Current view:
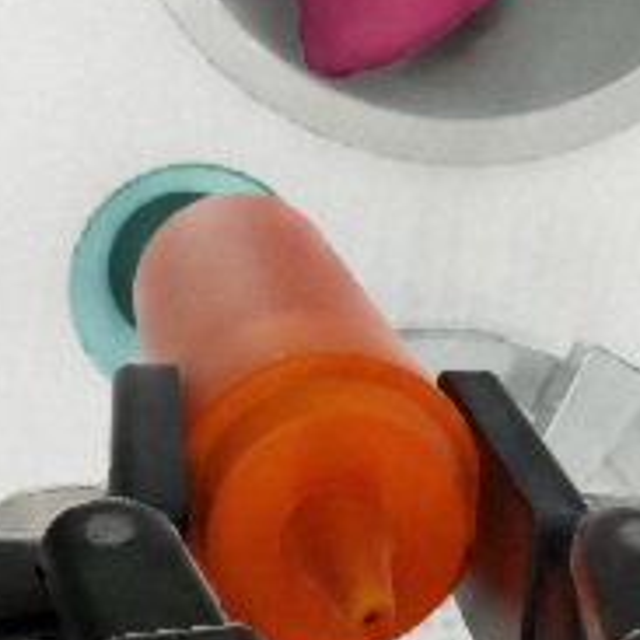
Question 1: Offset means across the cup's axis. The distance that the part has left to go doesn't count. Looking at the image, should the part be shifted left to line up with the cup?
Yes
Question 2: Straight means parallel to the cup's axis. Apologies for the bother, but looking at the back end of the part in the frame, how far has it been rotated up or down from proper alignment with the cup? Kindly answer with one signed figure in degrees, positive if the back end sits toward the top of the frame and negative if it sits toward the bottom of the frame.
-12°
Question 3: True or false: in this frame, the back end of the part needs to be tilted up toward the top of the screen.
True
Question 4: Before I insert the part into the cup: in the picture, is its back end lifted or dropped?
Dropped
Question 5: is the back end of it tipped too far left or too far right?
right
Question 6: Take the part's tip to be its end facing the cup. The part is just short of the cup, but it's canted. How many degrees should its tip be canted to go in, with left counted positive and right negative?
-4°
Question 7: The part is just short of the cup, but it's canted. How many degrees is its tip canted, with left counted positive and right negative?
+4°
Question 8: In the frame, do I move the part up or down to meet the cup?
down
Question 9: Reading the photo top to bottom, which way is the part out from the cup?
Toward the top
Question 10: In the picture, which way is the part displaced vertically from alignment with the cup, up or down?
Up
